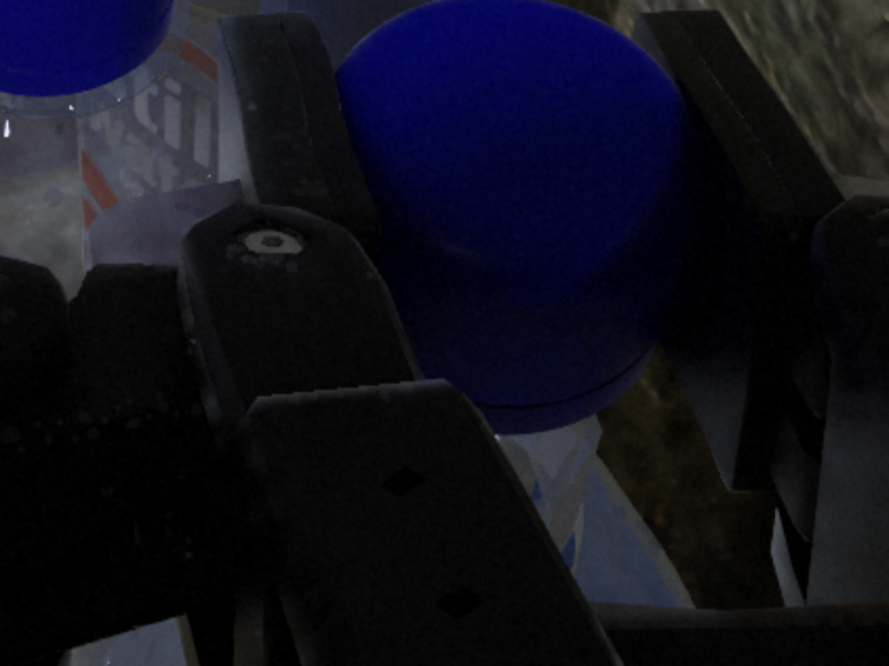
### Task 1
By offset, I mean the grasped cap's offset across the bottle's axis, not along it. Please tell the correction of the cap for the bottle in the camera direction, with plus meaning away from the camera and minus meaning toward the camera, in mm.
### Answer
-3 mm
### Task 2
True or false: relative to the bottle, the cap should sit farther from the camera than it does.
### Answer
False
